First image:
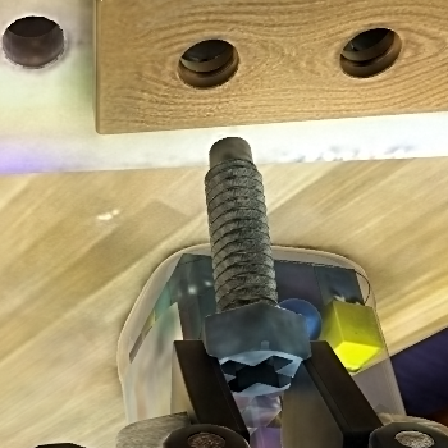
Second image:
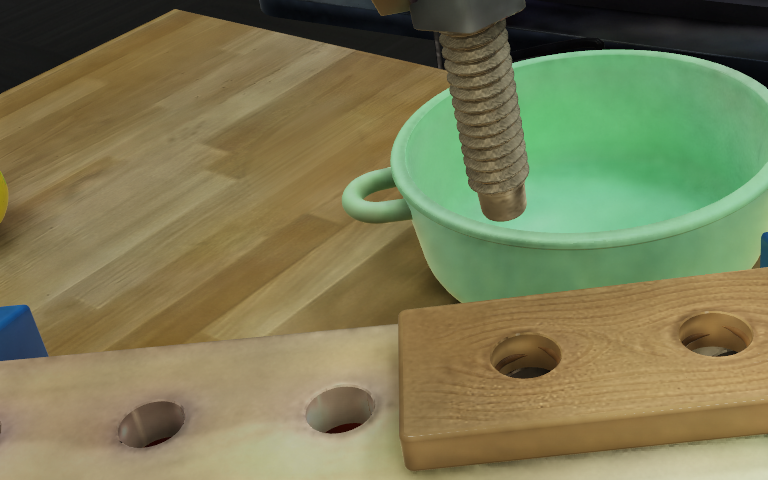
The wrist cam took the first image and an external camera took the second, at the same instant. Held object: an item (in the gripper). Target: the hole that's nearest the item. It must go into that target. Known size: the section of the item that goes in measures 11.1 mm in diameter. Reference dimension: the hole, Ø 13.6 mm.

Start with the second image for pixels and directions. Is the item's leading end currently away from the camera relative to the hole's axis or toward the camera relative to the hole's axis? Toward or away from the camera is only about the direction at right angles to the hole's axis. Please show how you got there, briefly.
The second image: leading end at (504, 209), hole at (525, 354)
The first image: leading end at (229, 148), hole at (208, 65)
Let g be the gap along the axis, d the offset away from the second image's camera, and s the offset to the right in the second image
s ≈ -1.1 mm
In the second image it looks 26.9 mm out along the axis: 0.77 g + 0.63 d = 26.9
In the first image it looks 16.7 mm out along the axis: 0.68 g - 0.7 d + 0.22 s = 16.7
Solving: g = 30.5 mm, d = 5.4 mm
So: away
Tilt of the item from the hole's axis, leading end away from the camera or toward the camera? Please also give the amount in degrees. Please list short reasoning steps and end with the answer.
If it were straight, the item would be seen about 58° from end-on
It's seen about 54° from end-on
Its rear end leans 58 - 54 = 4° toward the camera, so its leading end points away from the camera
So: away, 4°
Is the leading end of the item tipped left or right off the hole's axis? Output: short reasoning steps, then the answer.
Leading end at (504, 209)
30 mm back along its center line: (478, 68)
If it were straight, that would be at (488, 61)
The difference has a component of 10.8 px left
At about 5.92 px/mm, that's 10.8 / 5.92 = 1.8 mm
Its rear end leans asin(1.8 / 30) = 3° that way, so its leading end points right
So: right
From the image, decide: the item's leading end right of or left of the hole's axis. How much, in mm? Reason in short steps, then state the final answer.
Leading end at (504, 209), hole at (525, 354)
Gap along the axis ≈ 30.5 mm
Pushed straight in, it lands at (518, 338)
Its miss has a component of 5.6 px left
Scale that way ≈ 5.09 px/mm
Offset = 5.6 / 5.09 = 1.1 mm
So: left, 1.1 mm
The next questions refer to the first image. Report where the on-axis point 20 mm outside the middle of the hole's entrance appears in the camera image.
(222, 130)
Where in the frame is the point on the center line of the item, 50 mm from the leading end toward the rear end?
(254, 370)
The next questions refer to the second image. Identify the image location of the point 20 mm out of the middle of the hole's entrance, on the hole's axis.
(517, 271)
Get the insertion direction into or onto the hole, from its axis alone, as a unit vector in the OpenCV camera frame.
[0.15, 0.83, 0.54]
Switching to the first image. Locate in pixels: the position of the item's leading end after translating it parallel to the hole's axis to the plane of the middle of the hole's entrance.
(207, 46)
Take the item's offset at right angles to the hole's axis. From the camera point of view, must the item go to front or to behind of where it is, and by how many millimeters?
To behind, 5.3 mm
